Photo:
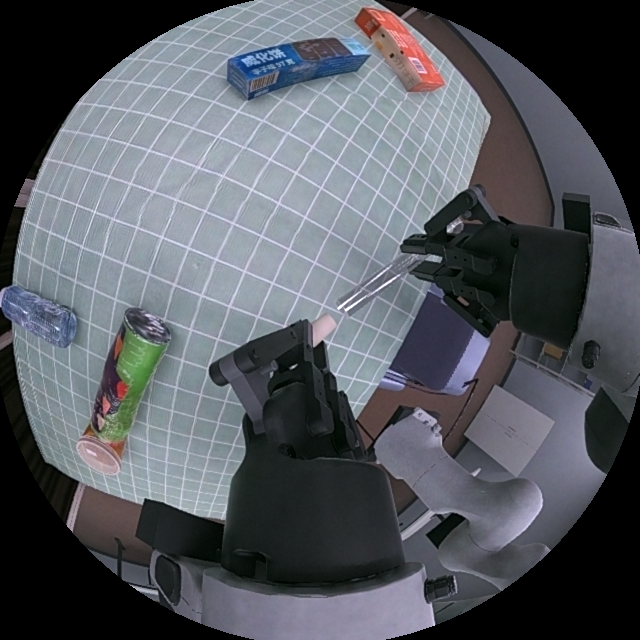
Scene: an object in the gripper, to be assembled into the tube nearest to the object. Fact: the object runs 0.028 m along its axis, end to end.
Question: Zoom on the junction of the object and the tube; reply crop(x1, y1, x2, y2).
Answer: crop(270, 270, 370, 370)
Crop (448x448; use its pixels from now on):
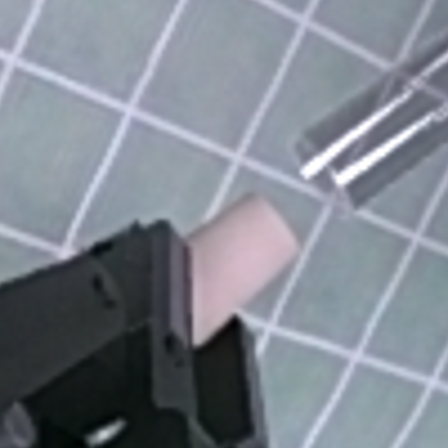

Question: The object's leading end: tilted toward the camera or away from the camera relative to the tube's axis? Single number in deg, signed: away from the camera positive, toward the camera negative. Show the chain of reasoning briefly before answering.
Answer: If it were straight, the object would be seen about 79° from end-on
It's seen about 82° from end-on
Its tail end leans 82 - 79 = 3° away from the camera, so its leading end points toward the camera
So: -3

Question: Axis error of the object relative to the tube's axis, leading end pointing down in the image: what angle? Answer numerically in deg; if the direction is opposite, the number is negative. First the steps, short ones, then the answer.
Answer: Leading end at (277, 220)
20 mm back along its center line: (196, 284)
If it were straight, that would be at (194, 280)
The difference has a component of 4.5 px down in the image
At about 5.19 px/mm, that's 4.5 / 5.19 = 0.9 mm
Its tail end leans asin(0.9 / 20) = 3° that way, so its leading end points up in the image
So: -3

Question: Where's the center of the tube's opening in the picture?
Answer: (318, 178)

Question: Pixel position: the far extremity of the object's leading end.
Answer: (272, 223)

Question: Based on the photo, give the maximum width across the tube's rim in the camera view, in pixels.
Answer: 86

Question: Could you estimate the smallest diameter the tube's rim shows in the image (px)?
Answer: 22

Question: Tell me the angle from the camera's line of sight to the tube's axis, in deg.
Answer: 75

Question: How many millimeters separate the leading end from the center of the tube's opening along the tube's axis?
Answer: 11.7 mm

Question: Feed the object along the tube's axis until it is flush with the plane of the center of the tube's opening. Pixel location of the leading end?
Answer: (324, 186)
